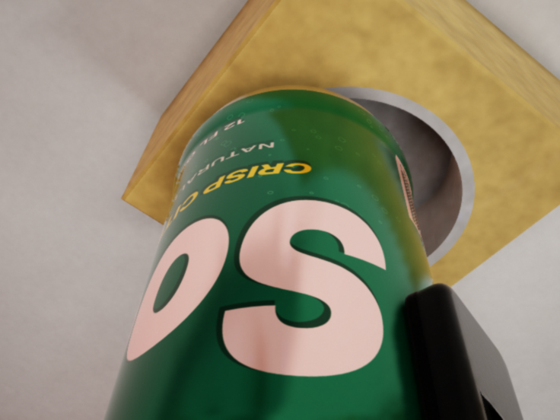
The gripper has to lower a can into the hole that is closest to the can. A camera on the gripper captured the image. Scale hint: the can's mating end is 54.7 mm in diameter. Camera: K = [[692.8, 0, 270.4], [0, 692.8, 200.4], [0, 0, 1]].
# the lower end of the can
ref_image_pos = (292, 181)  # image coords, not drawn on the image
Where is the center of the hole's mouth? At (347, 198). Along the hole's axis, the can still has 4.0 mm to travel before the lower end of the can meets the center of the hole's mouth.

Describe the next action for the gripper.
Swing the can's rear end 4° left, pivoting on its leading end. Move the can 13.6 mm right and 6.6 mm away from the camera. Then push it straight in.
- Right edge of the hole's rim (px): (460, 208)
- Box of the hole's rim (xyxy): [237, 98, 462, 281]
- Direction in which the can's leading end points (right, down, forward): [0.04, -0.58, 0.81]
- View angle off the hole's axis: 35°
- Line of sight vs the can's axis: 34°
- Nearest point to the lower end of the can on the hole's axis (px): (347, 208)
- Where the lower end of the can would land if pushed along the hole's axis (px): (294, 171)
